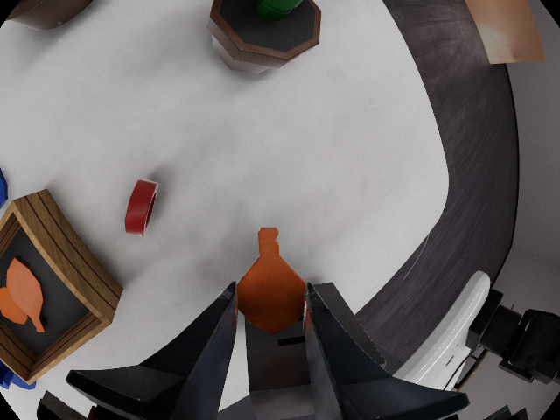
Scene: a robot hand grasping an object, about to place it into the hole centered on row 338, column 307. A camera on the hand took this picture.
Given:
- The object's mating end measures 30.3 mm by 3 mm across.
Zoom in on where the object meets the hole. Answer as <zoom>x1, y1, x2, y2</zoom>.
<zoom>140, 190, 360, 410</zoom>
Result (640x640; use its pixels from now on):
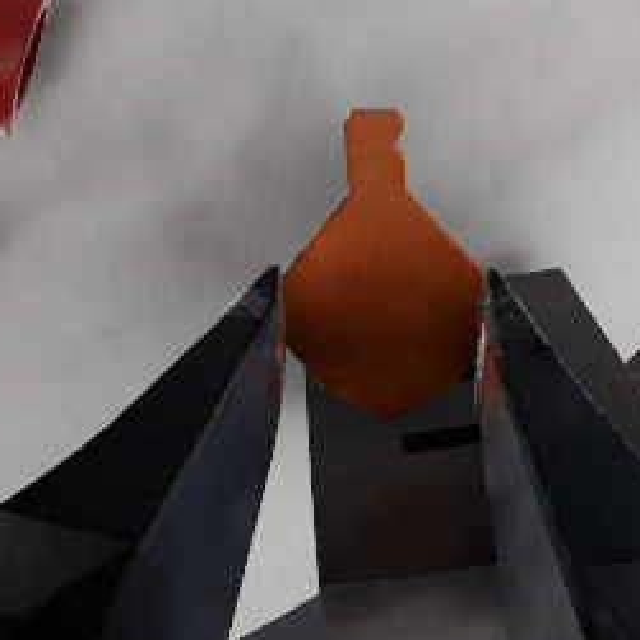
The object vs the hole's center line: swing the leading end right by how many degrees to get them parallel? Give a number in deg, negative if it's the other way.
0.5
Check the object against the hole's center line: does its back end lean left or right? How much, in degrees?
right, 0.5°
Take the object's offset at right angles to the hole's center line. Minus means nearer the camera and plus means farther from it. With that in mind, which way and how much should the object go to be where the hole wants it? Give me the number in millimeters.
+2.3 mm
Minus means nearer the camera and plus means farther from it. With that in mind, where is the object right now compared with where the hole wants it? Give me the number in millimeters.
-2.3 mm
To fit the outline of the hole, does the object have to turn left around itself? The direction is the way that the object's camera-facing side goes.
no
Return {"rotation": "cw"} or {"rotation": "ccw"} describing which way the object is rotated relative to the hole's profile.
{"rotation": "cw"}
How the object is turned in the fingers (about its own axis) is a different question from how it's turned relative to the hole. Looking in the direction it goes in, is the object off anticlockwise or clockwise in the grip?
anticlockwise
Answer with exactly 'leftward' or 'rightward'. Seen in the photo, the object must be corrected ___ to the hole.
rightward
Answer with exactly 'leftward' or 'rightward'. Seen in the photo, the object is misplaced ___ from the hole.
leftward
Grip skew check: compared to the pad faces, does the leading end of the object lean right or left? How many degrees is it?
right, 0.6°
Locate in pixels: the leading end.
[389, 417]
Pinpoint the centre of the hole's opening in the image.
[488, 431]
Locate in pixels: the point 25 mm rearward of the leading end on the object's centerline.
[383, 308]
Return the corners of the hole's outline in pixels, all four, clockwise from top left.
[399, 435], [567, 406], [575, 423], [403, 453]
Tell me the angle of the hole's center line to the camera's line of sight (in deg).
42.9°
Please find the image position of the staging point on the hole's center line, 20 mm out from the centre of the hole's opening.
[492, 351]
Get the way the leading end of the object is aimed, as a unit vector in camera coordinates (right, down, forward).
[0.03, 0.96, 0.27]
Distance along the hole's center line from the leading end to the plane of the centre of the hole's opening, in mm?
6.6 mm
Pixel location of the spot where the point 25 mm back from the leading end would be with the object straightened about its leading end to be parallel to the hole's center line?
[381, 306]
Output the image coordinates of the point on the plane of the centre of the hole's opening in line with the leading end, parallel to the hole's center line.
[391, 441]
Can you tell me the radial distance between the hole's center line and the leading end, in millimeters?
17.7 mm
